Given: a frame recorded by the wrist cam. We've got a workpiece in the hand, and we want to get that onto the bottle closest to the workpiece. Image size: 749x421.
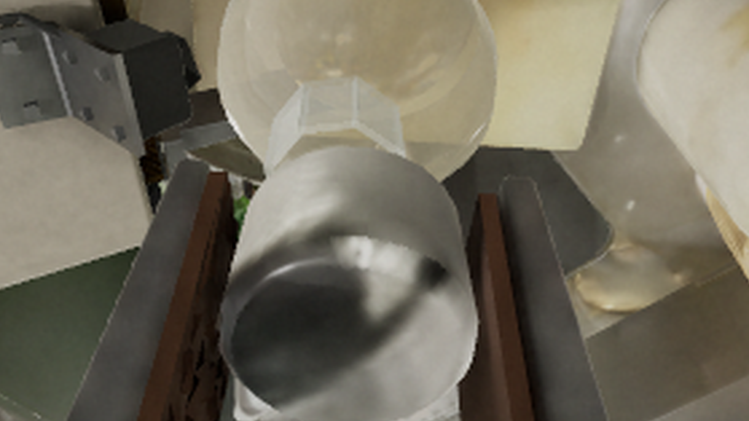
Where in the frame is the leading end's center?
(352, 238)

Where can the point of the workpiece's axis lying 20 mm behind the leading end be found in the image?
(348, 353)

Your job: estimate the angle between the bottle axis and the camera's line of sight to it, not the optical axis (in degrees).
35°

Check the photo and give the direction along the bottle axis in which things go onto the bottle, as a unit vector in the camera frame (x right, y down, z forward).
[-0.03, -0.50, 0.86]

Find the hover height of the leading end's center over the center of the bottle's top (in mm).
18.0 mm

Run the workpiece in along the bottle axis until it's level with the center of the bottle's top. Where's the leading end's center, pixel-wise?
(353, 167)

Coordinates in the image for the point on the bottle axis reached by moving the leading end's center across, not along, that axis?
(334, 257)

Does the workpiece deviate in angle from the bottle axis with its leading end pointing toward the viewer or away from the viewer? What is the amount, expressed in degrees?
Away, 1°

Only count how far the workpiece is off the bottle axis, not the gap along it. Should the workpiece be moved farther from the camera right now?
Yes

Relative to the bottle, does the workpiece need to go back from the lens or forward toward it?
Back from the lens, 3.4 mm.

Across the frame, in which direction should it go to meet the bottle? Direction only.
left

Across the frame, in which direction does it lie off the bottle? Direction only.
right

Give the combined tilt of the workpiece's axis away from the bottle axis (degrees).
1°
